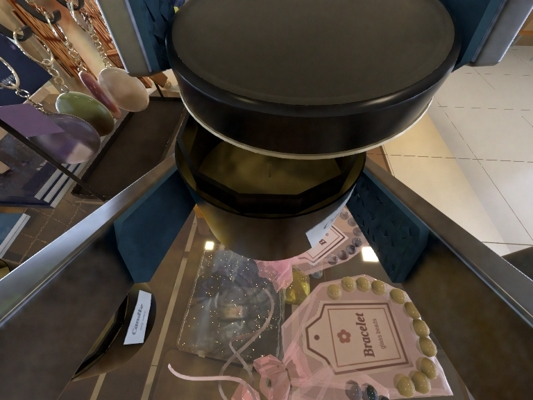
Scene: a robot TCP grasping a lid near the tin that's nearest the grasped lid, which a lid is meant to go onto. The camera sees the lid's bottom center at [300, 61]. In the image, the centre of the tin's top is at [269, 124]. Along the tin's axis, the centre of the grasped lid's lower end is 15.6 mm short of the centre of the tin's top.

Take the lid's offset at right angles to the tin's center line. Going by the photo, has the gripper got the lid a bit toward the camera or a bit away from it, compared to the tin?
A bit away from the camera, 7 mm.
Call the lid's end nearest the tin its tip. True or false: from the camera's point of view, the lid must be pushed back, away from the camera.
False
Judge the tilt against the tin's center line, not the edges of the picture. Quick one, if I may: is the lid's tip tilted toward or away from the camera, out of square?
Away
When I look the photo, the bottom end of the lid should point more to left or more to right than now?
left
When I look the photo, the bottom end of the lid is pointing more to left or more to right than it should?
right
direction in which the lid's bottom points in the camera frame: [0.04, 0.44, 0.90]
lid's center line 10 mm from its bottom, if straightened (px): [307, 13]
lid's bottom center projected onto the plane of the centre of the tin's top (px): [294, 112]
